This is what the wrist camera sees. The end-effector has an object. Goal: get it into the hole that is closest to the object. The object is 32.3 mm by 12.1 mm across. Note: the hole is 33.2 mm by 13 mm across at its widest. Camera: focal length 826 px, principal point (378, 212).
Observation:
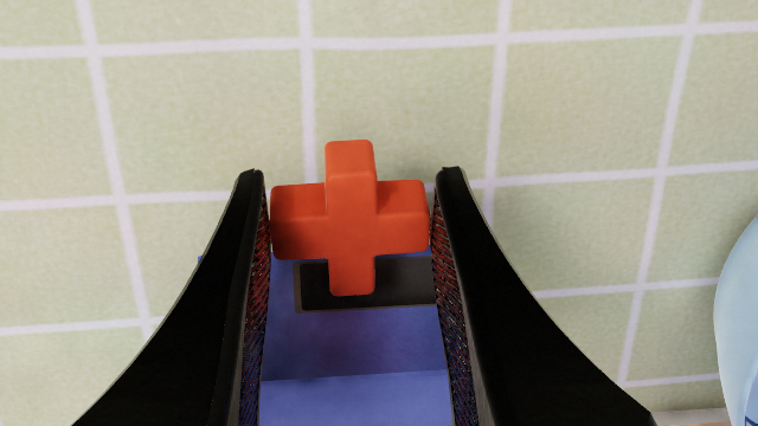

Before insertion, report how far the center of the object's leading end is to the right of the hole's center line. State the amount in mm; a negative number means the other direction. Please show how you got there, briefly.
Leading end at (351, 277), hole at (375, 283)
Gap along the axis ≈ 1.4 mm
Pushed straight in, it lands at (350, 281)
Its miss has a component of 24.6 px left
Scale that way ≈ 4.5 px/mm
Offset = 24.6 / 4.5 = 5.5 mm
Answer: -5.5
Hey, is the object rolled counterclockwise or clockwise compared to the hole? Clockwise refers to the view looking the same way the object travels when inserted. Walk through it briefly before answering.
Across its leading end, its midline runs from (329, 278) to (372, 277)
Matched to the hole, that would run from (329, 279) to (372, 276)
So it's rolled about 2° clockwise
Answer: clockwise
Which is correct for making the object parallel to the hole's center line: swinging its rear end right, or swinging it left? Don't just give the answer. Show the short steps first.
Leading end at (351, 277)
30 mm back along its center line: (350, 168)
If it were straight, that would be at (355, 182)
The difference has a component of 6.0 px left
At about 5.11 px/mm, that's 6.0 / 5.11 = 1.2 mm
Its rear end leans asin(1.2 / 30) = 2° that way, so its leading end points right
Answer: right
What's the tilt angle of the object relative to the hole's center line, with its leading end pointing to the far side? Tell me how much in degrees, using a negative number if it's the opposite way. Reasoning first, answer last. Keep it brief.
If it were straight, the object would be seen about 38° from end-on
It's seen about 46° from end-on
Its rear end leans 46 - 38 = 8° to the far side, so its leading end points to the near side
Answer: -8
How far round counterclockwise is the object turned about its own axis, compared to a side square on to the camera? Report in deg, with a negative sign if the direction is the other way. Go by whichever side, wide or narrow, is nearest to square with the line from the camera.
3
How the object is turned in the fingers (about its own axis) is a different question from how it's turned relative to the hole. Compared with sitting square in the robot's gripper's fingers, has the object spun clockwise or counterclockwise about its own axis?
counterclockwise
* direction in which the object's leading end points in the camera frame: [-0.02, 0.77, 0.64]
